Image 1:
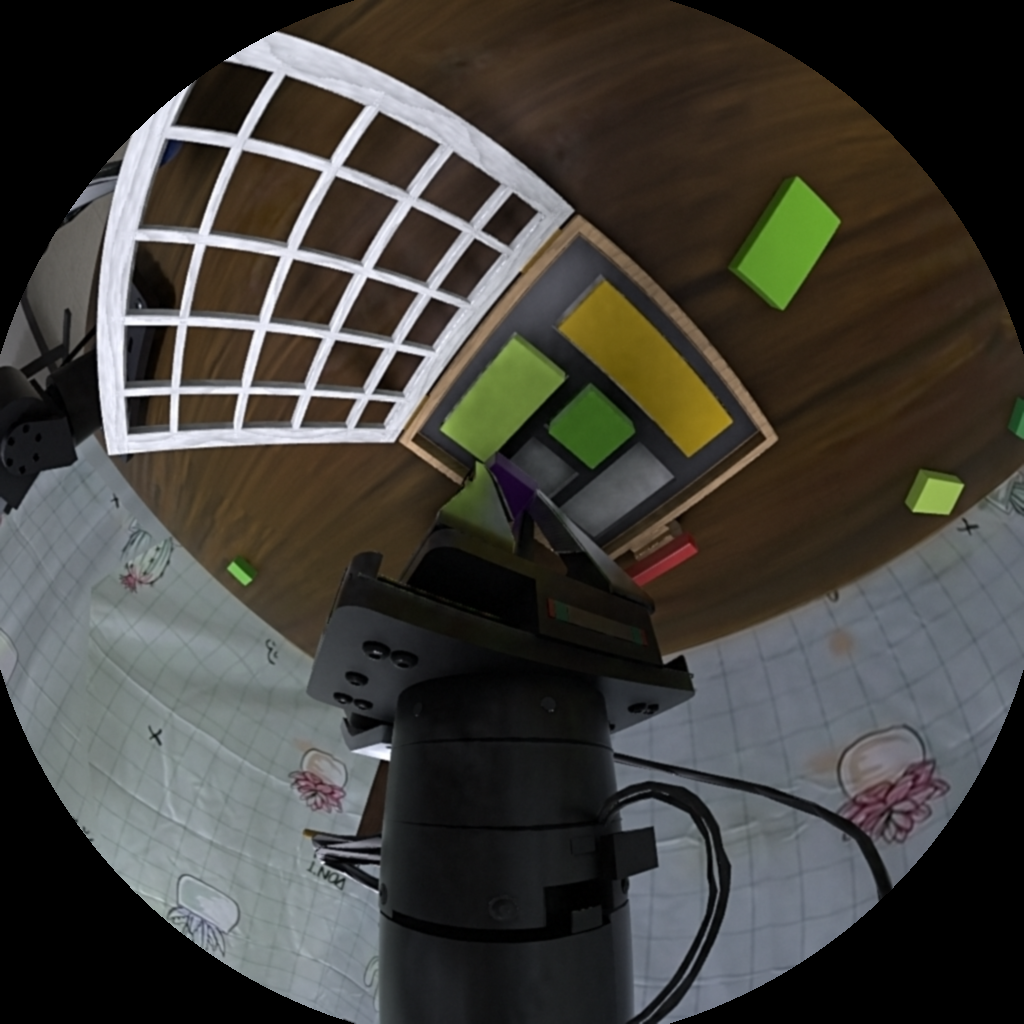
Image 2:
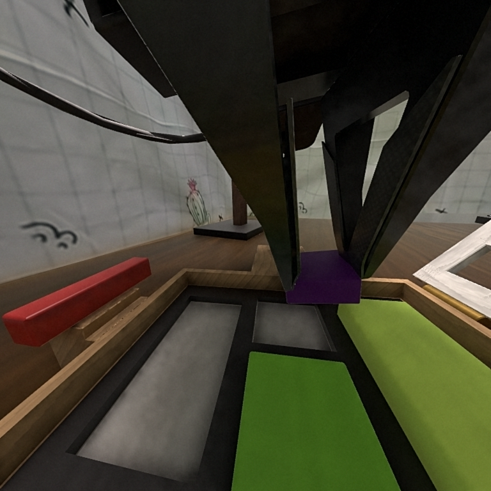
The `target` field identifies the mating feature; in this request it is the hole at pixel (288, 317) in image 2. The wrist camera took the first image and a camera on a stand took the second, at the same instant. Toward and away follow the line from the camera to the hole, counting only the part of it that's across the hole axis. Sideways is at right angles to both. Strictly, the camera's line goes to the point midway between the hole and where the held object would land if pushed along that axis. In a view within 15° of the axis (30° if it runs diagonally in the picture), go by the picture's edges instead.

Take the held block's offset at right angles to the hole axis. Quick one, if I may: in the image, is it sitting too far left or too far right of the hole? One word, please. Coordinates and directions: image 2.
right

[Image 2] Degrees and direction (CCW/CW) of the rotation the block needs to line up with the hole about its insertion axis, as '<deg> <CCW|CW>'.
5 CCW

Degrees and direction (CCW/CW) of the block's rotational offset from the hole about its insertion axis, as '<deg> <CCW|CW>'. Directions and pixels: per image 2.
5 CW

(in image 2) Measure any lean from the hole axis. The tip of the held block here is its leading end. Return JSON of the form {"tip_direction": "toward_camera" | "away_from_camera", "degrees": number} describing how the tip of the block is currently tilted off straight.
{"tip_direction": "away_from_camera", "degrees": 8}

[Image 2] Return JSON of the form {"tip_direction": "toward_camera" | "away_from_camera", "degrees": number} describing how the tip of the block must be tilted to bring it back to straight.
{"tip_direction": "toward_camera", "degrees": 8}

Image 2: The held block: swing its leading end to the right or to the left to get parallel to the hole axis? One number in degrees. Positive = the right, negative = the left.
-7

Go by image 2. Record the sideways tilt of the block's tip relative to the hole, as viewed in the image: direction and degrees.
Right, 7°

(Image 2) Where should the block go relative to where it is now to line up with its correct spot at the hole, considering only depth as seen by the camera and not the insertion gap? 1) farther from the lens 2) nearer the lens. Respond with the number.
2

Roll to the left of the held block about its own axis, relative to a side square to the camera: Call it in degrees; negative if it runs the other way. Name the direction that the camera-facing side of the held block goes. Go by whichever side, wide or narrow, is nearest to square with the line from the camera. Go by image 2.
-8
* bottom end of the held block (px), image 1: (498, 484)
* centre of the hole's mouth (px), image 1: (536, 474)
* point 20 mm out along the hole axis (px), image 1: (531, 498)
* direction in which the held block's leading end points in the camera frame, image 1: [-0.02, -0.64, 0.77]
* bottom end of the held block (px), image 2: (315, 284)
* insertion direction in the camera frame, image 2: [0.02, 0.96, 0.29]
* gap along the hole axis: 11.7 mm
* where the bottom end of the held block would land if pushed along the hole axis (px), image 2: (313, 305)
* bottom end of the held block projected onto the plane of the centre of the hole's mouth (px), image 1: (502, 471)
